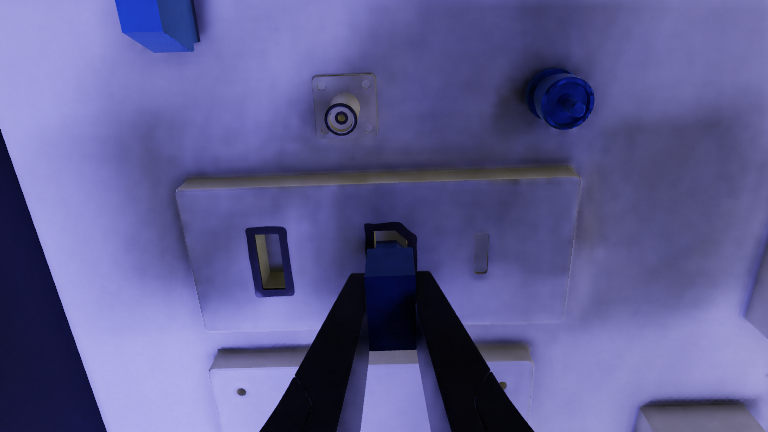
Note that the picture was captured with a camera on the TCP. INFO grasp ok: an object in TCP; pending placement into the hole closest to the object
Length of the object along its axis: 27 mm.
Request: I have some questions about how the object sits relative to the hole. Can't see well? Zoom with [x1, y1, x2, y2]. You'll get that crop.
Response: [270, 180, 440, 350]
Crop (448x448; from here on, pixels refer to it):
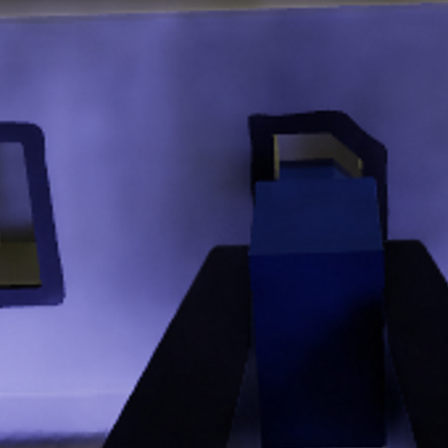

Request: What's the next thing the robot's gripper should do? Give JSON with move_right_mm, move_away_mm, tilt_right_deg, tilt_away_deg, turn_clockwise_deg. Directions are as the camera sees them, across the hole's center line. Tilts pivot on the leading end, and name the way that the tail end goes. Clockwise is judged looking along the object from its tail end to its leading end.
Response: {"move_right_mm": 0.2, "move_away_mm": 0.8, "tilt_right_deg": 0, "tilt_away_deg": 4, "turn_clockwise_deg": 0}
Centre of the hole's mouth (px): [319, 205]
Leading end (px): [318, 227]
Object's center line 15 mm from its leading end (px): [319, 292]
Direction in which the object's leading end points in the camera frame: [0.01, -0.34, 0.94]
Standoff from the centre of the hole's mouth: 6.5 mm
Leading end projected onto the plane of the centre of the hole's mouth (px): [317, 199]
